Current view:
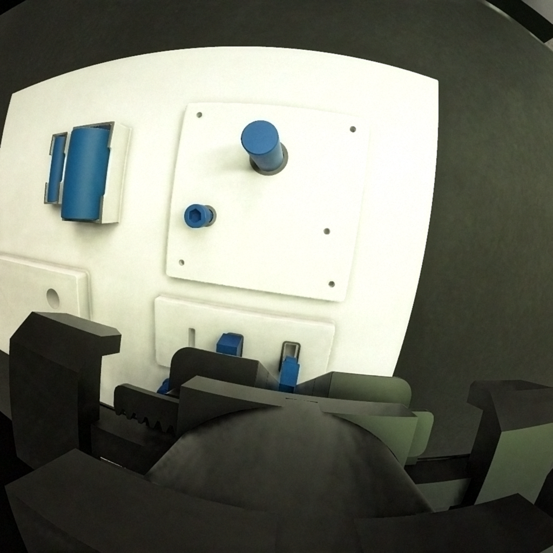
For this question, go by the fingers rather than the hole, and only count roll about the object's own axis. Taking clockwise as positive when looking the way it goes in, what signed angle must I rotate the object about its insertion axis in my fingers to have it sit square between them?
-7°
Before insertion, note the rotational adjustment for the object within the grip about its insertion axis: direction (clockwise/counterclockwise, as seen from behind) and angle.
Counterclockwise, 7°
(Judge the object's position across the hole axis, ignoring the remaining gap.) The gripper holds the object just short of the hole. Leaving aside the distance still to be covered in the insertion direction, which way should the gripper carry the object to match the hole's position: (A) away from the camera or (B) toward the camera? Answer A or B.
B
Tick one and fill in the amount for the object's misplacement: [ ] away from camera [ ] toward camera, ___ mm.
Away from camera, 6.0 mm
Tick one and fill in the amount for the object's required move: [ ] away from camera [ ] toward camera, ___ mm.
Toward camera, 6.0 mm
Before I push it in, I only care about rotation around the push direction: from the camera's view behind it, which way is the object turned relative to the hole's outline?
Clockwise
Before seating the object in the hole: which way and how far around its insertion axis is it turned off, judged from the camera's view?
clockwise 7°
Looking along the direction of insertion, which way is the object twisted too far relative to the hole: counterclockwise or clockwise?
clockwise
